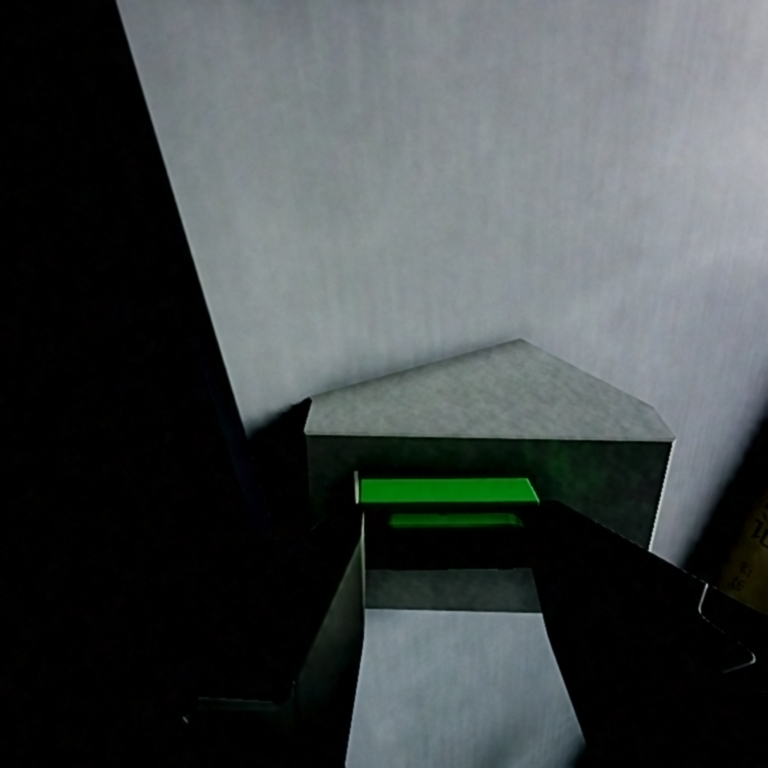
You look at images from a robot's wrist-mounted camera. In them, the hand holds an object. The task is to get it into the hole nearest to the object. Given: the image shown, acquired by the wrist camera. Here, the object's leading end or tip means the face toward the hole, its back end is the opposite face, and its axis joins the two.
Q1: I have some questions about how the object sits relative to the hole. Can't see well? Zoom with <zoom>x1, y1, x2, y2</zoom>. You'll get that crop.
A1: <zoom>270, 330, 630, 690</zoom>
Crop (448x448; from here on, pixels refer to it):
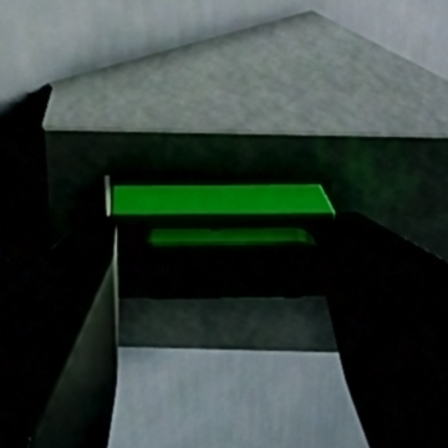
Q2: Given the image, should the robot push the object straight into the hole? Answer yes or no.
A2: No. Swing the object's back end 3° left and 6° away from the camera, pivoting on its leading end. Move the object 5.4 mm away from the camera. Then slide it straight in.
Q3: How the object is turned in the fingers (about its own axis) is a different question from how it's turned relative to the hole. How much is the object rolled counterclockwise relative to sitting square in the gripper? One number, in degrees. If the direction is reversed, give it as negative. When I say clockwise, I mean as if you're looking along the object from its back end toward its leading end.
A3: -1
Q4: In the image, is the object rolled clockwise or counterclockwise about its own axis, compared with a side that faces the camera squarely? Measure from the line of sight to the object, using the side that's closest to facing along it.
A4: Clockwise
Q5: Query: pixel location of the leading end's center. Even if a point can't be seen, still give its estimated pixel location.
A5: [216, 224]
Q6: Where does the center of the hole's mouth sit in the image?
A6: [216, 226]
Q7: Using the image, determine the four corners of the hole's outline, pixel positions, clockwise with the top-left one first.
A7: [104, 175], [335, 180], [323, 275], [106, 270]
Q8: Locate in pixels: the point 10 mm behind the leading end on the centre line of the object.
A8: [224, 263]
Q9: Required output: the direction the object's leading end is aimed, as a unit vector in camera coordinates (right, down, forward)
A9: [-0.01, -0.33, 0.94]
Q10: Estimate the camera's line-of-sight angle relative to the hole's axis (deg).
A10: 37°
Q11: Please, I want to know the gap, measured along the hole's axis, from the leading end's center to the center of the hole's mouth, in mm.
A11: 6.7 mm
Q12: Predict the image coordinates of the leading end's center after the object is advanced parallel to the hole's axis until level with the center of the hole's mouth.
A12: [214, 196]
